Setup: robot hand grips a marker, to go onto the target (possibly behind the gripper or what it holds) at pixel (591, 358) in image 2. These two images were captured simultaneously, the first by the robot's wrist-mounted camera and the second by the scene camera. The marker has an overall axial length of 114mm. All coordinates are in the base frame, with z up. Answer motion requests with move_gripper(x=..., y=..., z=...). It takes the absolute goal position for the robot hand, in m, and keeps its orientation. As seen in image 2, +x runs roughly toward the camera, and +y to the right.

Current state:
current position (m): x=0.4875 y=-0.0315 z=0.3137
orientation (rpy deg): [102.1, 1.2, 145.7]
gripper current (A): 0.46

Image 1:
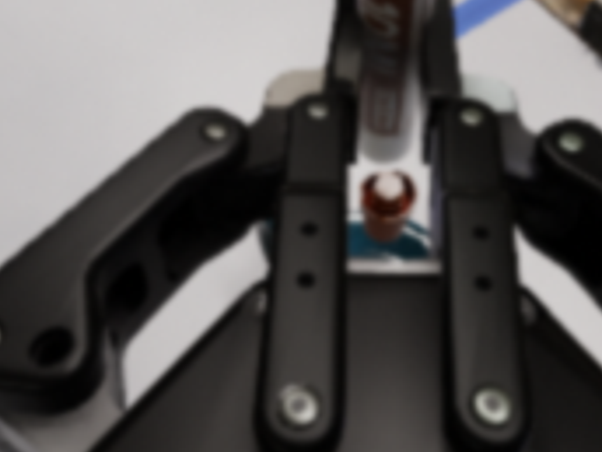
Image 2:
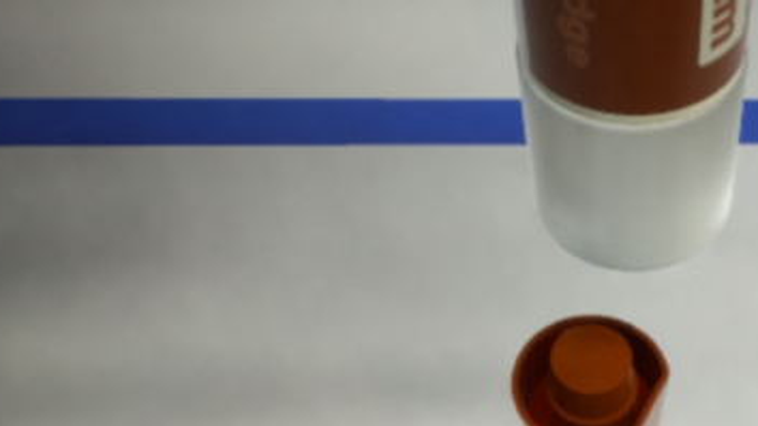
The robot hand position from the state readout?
x=0.4875 y=-0.0315 z=0.3137
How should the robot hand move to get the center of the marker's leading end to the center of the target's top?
move_gripper(x=0.4890, y=-0.0353, z=0.2876)
